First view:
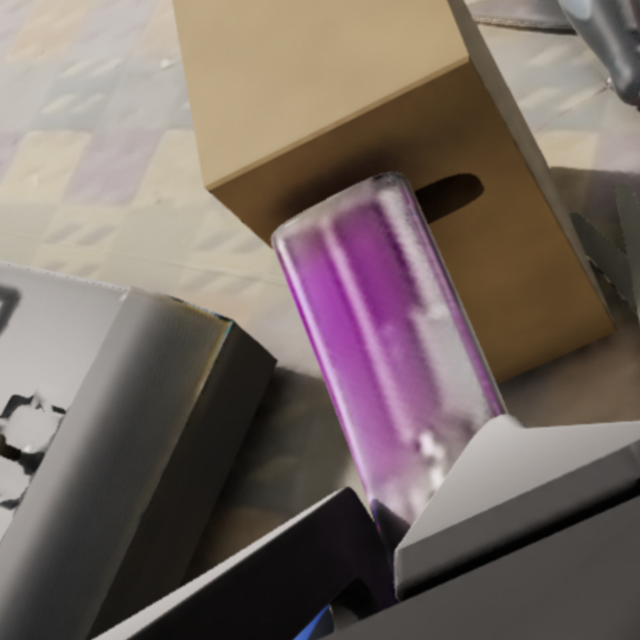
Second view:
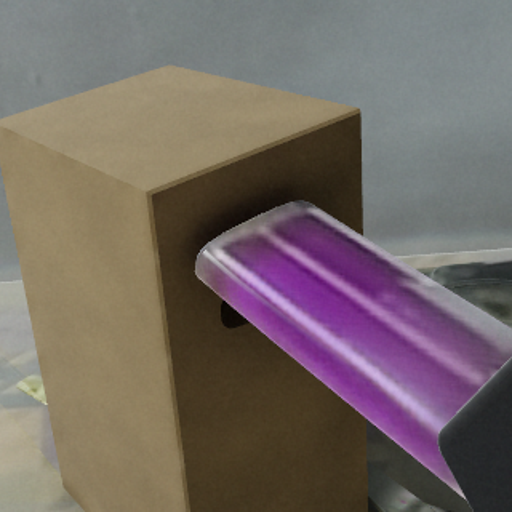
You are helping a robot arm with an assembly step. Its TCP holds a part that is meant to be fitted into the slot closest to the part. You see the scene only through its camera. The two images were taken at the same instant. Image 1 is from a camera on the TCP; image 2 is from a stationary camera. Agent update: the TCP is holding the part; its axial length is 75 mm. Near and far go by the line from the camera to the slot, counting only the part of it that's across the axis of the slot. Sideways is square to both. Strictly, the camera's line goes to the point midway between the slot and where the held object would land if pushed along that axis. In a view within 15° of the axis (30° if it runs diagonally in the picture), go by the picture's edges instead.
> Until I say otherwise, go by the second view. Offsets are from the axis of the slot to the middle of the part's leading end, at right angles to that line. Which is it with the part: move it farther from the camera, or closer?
Move it farther from the camera, 14.9 mm.
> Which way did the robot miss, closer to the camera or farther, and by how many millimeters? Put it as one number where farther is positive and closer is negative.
-14.9 mm
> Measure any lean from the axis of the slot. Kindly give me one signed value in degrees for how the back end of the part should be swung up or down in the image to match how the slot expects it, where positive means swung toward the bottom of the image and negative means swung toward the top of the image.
-10°
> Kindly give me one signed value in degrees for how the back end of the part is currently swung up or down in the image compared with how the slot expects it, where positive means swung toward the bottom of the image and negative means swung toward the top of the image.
+10°
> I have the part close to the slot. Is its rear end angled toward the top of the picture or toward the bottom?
Bottom
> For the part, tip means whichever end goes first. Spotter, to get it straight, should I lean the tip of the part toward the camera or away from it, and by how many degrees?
Away from the camera, 10°
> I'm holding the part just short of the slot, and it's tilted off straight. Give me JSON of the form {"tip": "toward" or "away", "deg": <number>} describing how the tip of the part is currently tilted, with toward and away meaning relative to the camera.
{"tip": "toward", "deg": 10}
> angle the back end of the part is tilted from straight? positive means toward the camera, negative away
-10°
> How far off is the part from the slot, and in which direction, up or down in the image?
5.4 mm up
